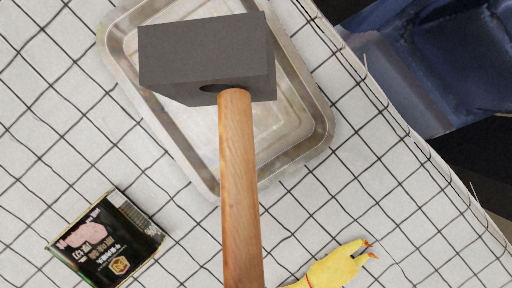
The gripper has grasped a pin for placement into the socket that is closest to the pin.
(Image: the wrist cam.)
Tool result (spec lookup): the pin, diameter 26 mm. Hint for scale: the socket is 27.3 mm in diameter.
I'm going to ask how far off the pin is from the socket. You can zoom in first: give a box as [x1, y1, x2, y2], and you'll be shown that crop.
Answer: [150, 50, 290, 190]
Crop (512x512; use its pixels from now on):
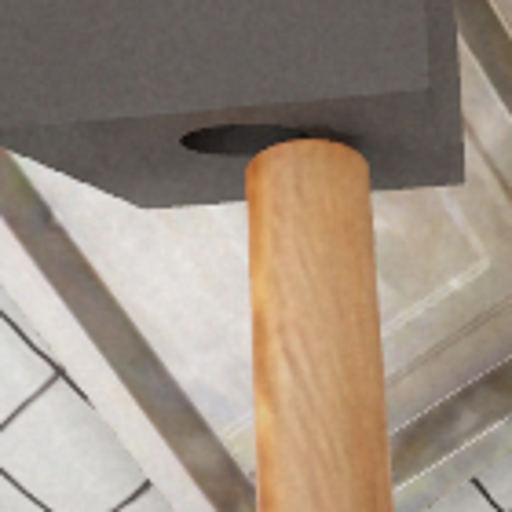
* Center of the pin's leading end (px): (307, 169)
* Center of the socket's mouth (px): (245, 140)
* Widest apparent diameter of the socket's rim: 130 px
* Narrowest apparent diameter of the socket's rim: 32 px
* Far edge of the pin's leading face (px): (307, 199)
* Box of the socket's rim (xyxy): [179, 124, 309, 155]
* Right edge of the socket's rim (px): (310, 139)
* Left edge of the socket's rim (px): (180, 142)
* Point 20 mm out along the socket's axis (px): (249, 234)
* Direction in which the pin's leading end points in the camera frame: [-0.07, -0.93, 0.35]
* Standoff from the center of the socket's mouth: 6.6 mm
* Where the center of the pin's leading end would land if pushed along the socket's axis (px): (306, 138)
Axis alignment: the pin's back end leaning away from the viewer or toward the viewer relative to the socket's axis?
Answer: Toward
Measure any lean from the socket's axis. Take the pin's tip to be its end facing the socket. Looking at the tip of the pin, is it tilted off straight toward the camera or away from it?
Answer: Away
